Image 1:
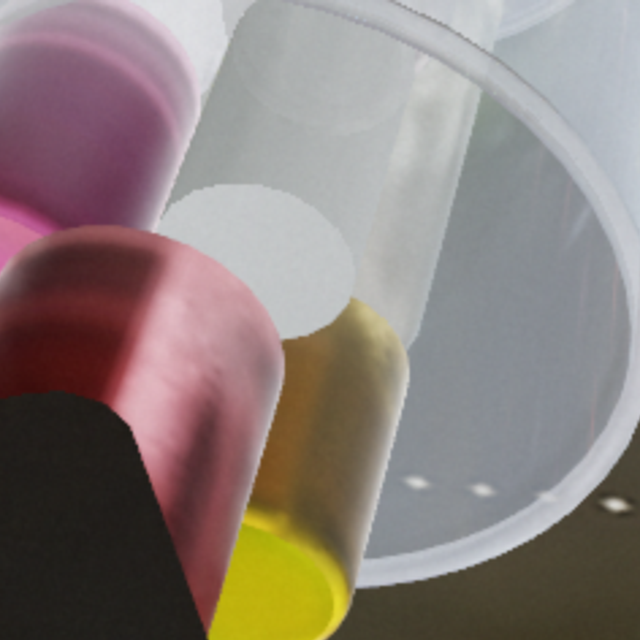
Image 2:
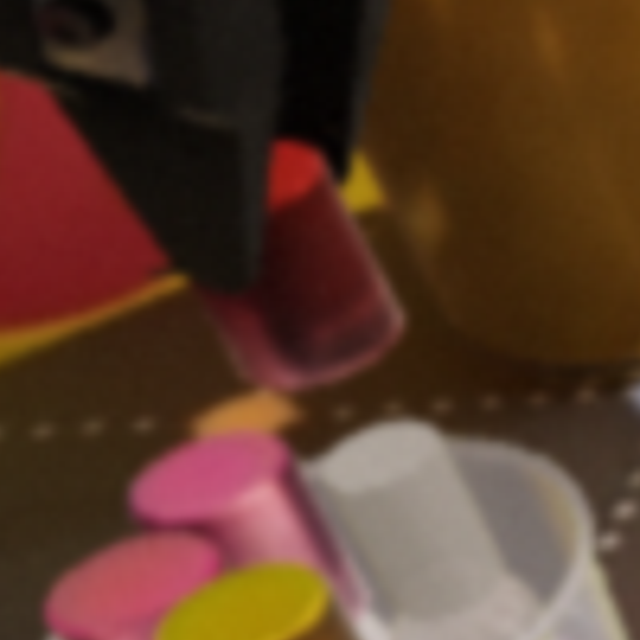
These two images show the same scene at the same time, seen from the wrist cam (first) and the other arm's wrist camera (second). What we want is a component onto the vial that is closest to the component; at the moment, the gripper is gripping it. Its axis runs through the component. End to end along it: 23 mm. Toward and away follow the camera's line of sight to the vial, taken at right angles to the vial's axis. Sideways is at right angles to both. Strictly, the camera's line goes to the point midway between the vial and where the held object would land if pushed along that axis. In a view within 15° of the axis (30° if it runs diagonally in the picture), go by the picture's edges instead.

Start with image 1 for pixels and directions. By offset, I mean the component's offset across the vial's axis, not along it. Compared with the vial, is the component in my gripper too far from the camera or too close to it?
It's too close to the camera.
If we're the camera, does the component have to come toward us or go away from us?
away from us
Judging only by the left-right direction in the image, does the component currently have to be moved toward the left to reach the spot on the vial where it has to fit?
No
